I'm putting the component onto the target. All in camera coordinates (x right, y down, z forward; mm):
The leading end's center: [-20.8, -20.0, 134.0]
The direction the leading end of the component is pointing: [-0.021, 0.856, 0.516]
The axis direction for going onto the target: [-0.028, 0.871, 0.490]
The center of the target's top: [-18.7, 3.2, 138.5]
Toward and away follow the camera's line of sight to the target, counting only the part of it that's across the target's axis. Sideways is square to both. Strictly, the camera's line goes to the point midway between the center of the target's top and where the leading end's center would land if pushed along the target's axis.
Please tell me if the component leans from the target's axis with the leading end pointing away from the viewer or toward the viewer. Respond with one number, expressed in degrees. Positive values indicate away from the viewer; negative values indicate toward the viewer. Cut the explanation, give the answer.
+1.6

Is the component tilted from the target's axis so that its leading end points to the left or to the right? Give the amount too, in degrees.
Right, 0.7°

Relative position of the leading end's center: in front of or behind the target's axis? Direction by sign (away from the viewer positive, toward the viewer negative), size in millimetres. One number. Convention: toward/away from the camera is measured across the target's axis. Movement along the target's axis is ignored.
+7.8

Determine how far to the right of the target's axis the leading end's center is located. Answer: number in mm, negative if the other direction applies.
-1.6
